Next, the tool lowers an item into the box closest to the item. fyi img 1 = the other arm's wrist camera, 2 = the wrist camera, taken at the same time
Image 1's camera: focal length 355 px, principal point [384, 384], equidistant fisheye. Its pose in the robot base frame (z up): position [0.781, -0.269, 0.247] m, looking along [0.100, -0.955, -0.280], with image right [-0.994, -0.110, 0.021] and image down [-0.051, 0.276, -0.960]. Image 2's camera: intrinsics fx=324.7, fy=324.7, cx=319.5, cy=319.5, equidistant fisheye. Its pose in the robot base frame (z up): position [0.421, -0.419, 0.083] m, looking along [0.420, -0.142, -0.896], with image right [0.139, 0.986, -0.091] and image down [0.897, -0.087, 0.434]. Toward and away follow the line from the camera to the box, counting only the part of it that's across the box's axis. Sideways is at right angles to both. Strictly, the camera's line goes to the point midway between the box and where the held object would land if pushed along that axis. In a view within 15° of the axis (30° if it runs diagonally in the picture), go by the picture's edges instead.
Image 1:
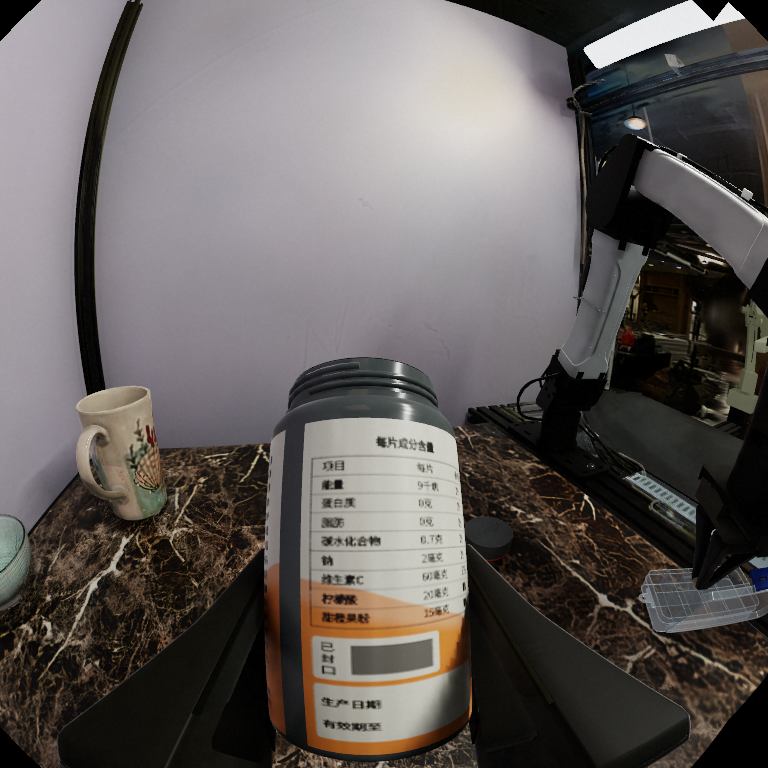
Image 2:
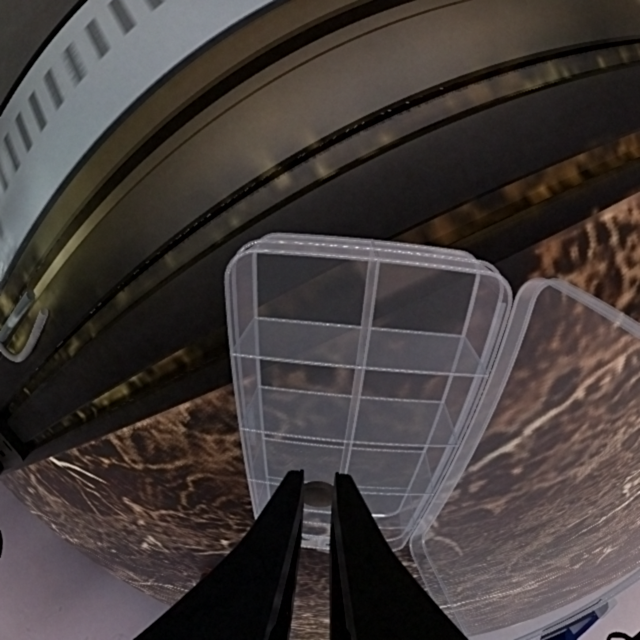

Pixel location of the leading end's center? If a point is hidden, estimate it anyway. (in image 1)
[696, 583]
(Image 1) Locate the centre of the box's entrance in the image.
[701, 578]
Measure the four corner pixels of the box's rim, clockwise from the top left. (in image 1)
[687, 568], [705, 567], [715, 587], [697, 589]
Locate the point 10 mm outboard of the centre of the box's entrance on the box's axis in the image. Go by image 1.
[706, 570]
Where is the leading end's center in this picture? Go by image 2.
[318, 488]
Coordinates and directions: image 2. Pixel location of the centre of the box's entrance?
[295, 463]
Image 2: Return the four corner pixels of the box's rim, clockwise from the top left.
[242, 429], [350, 442], [341, 490], [249, 479]
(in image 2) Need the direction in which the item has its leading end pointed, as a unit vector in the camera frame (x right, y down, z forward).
[0.07, -0.44, 0.89]
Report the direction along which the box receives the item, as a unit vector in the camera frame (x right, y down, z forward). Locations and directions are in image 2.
[0.09, -0.43, 0.90]
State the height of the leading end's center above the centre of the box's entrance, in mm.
1 mm
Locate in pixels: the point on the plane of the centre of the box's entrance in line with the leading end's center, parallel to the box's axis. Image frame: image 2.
[319, 486]
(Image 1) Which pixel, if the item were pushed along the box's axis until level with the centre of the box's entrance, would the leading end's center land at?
[696, 584]
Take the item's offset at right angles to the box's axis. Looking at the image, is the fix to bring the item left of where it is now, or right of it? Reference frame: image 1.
The fix is to bring it right.
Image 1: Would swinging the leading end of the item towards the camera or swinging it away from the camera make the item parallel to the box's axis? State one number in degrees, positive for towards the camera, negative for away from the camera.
1.3
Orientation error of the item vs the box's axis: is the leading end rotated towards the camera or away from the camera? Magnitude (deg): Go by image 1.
Away, 1.3 degrees
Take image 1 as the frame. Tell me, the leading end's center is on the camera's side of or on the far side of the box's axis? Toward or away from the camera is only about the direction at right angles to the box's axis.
Camera's side
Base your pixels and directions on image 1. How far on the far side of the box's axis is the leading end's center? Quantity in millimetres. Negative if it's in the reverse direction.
-13
